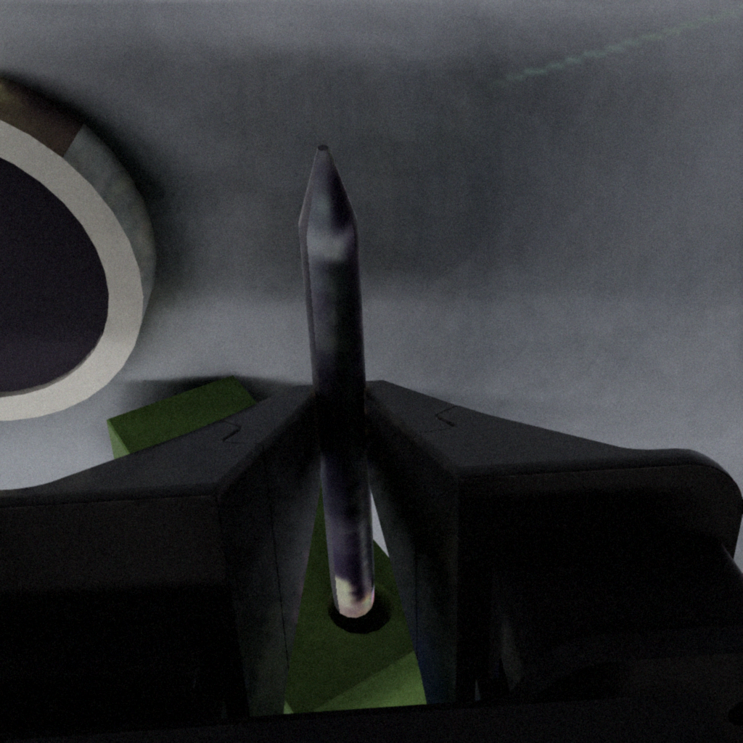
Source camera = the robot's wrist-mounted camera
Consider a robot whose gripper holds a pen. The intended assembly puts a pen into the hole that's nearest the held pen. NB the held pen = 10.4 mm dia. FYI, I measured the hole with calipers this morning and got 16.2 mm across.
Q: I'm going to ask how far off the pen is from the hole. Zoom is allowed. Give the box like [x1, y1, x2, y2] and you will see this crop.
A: [270, 470, 470, 670]
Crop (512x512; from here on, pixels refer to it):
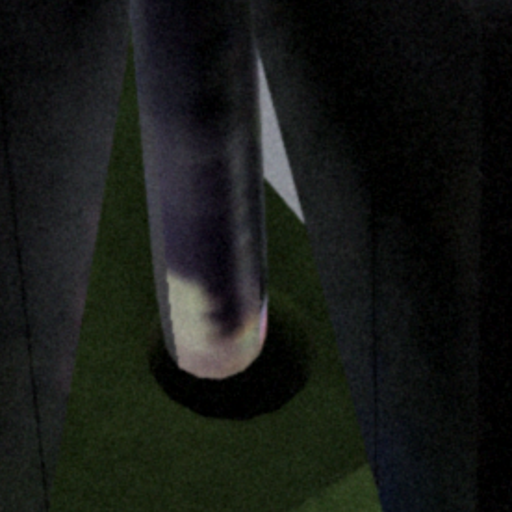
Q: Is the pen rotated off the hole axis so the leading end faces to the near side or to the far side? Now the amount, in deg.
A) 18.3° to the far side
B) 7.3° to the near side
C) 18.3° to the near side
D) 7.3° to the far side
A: D
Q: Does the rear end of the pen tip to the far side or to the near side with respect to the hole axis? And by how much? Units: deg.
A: 7.3° to the near side
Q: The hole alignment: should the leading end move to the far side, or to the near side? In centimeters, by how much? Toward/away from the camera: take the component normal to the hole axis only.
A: 0.0 cm
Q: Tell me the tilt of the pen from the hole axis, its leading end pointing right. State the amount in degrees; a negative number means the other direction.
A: 3.3
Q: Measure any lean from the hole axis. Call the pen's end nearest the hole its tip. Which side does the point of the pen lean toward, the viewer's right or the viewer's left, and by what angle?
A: The viewer's right, 3.3°
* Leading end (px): (215, 338)
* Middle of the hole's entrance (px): (231, 346)
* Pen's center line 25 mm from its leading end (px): (205, 190)
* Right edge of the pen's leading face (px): (266, 339)
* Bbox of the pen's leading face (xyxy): [164, 293, 265, 384]
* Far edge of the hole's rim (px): (235, 275)
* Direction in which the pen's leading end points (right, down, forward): [0.02, 0.71, 0.71]
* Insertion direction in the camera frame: [-0.04, 0.79, 0.61]
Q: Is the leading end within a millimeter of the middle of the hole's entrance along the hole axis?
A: Yes
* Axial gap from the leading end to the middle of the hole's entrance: 0.1 cm
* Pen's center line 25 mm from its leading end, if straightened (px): (224, 160)
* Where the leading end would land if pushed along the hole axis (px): (214, 342)
